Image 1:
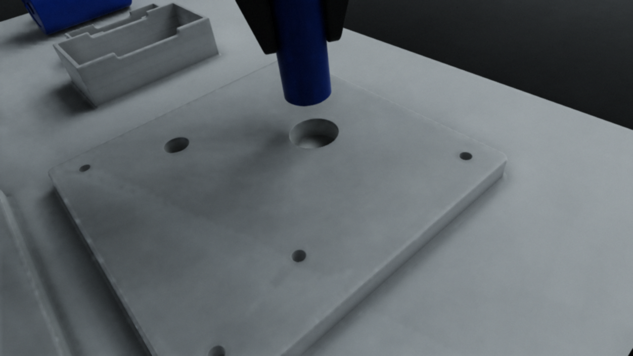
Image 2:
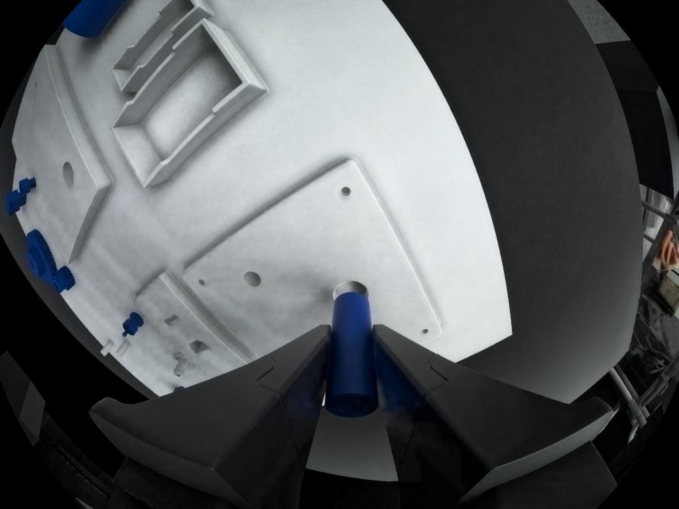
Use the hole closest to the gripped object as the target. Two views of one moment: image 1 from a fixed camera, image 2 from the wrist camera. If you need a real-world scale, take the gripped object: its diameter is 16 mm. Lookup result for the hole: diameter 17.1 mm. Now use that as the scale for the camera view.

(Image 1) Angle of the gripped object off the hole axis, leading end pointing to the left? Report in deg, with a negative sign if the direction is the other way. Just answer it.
0

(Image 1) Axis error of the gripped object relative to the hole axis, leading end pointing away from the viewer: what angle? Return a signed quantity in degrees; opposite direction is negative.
-1

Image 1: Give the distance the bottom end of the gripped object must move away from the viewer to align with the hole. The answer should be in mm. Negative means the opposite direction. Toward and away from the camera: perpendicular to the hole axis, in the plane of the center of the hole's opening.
-4.3

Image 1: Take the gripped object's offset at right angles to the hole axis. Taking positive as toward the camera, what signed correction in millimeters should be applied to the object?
+4.3 mm
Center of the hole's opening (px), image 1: x=313, y=132
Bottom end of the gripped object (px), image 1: x=307, y=94
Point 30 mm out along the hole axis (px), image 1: x=303, y=52
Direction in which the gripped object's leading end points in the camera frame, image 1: [0.11, 0.74, 0.66]
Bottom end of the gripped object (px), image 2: x=351, y=305
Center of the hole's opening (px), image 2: x=350, y=295
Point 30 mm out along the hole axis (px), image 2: x=351, y=341
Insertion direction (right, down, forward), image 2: [0.03, -0.47, 0.88]
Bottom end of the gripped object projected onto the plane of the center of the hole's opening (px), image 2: x=351, y=288
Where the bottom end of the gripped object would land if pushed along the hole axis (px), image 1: x=312, y=125
